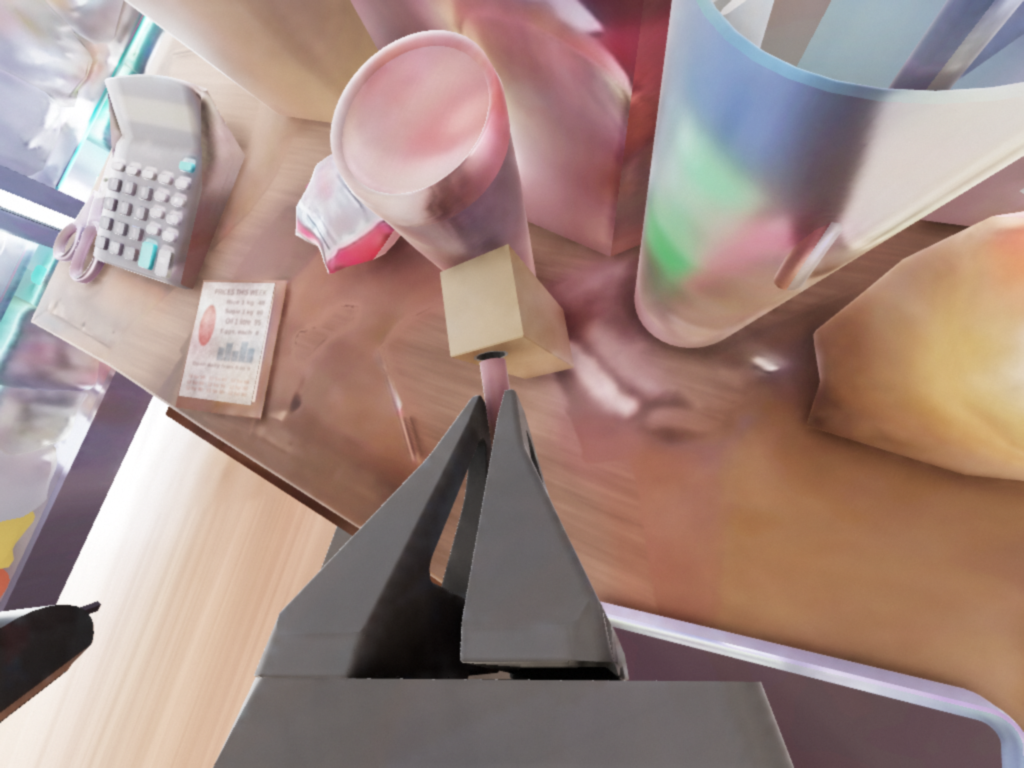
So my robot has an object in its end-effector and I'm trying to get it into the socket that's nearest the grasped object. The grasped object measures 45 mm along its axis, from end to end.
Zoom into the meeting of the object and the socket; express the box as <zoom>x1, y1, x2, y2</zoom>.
<zoom>430, 330, 530, 430</zoom>
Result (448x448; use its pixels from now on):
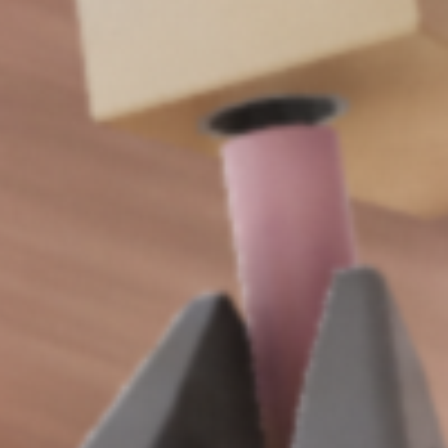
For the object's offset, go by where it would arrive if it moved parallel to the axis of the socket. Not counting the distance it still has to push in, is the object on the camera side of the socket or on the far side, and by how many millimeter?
On the camera side, 4.7 mm.
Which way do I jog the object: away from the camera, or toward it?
away
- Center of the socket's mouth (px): (273, 116)
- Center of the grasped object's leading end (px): (280, 141)
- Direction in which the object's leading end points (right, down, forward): [-0.15, -0.97, 0.16]
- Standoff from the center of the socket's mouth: 3.5 mm
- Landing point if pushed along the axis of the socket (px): (274, 101)
